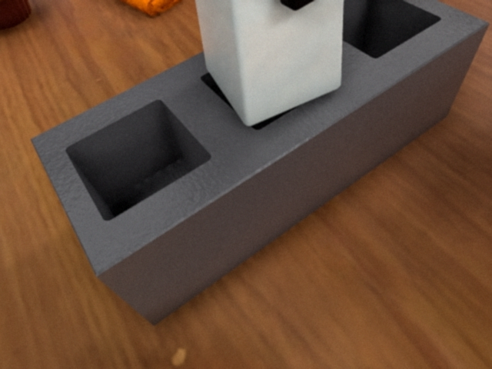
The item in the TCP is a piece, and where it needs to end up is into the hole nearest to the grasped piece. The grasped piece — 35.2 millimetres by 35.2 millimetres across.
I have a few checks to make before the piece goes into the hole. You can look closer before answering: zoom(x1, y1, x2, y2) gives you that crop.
zoom(140, 0, 410, 270)
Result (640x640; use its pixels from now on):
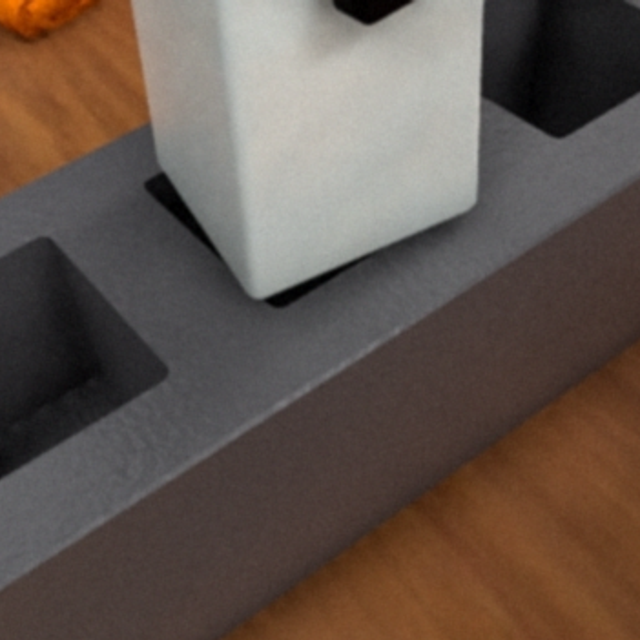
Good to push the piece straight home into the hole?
No. Roll the piece 10.2 degrees anticlockwise, as seen from its top. Shift the piece 1.1 mm to the left and 1.4 mm away from the viewer. Then push it straight in.
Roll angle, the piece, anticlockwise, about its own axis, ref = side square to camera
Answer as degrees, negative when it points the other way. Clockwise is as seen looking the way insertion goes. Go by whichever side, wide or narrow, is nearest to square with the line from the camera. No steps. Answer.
24.8
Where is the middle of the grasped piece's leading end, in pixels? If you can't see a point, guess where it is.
(309, 184)
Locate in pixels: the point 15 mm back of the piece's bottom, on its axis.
(302, 94)
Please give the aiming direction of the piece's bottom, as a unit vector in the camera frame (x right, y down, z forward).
[0.11, 0.56, 0.82]
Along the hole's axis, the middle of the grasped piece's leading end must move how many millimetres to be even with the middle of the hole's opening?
1.4 mm
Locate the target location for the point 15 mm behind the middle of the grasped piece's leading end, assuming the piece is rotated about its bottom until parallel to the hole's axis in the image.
(303, 93)
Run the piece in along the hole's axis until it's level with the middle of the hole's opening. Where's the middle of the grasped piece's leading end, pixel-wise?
(310, 192)
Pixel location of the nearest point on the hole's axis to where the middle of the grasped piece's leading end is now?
(301, 179)
